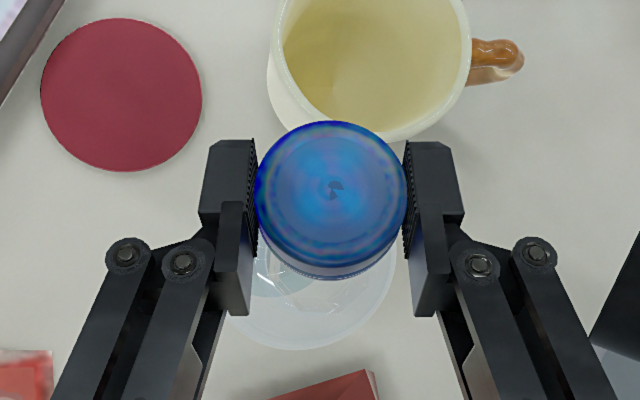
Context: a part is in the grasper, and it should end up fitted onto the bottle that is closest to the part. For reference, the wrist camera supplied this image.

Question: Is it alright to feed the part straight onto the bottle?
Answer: No. Swing the part's back end 9° to the right and 16° toward the bottom of the picture, pivoting on its leading end. Move the part 1 mm to the right and 13 mm toward the bottom of the picture. Then slide it straight on.
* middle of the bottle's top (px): (323, 264)
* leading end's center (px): (328, 212)
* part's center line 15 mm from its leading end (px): (330, 191)
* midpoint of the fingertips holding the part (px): (330, 158)
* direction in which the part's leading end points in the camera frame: [-0.01, 0.29, 0.96]
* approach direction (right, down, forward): [-0.17, 0.01, 0.99]
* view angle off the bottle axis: 12°
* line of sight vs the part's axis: 16°
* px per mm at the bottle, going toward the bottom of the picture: 4.0

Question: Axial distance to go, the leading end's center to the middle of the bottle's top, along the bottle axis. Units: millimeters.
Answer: Unclear from nearly end-on: about 6 to 21 mm. A side view would help.
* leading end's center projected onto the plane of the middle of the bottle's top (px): (317, 211)
